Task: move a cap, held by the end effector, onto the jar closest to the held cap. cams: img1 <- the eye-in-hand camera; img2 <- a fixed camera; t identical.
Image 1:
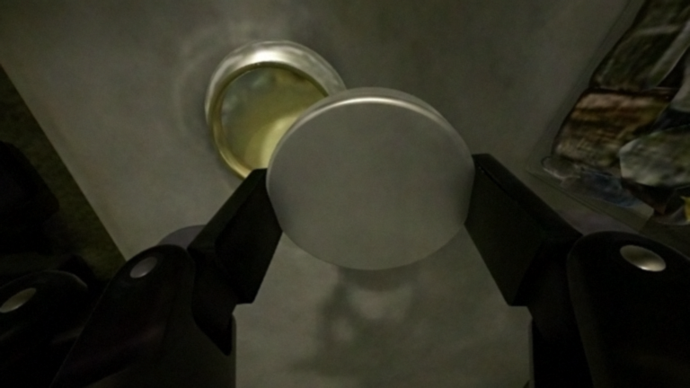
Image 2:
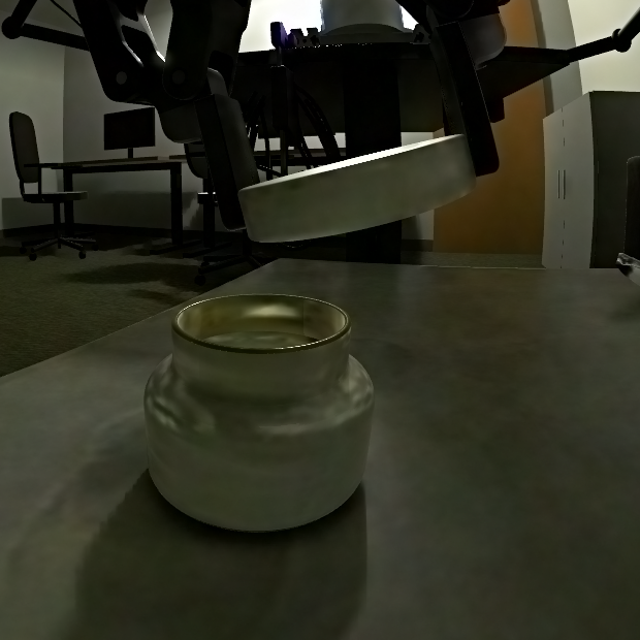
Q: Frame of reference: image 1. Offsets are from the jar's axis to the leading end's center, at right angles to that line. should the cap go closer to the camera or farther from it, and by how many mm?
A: closer to the camera, 10 mm
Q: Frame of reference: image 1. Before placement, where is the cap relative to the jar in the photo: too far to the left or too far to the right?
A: It's too far to the right.
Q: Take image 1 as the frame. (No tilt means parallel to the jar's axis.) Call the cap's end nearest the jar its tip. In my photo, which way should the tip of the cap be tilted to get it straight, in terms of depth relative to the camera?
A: Away from the camera
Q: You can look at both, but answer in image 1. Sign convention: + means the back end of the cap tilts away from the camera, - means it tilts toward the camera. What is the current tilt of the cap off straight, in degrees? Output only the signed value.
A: +6
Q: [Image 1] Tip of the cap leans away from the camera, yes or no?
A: No
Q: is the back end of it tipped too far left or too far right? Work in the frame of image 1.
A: left
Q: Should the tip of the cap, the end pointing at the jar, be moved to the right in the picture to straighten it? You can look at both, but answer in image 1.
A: No
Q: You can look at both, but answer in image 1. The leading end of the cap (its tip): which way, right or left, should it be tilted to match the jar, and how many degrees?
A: Left, 12°
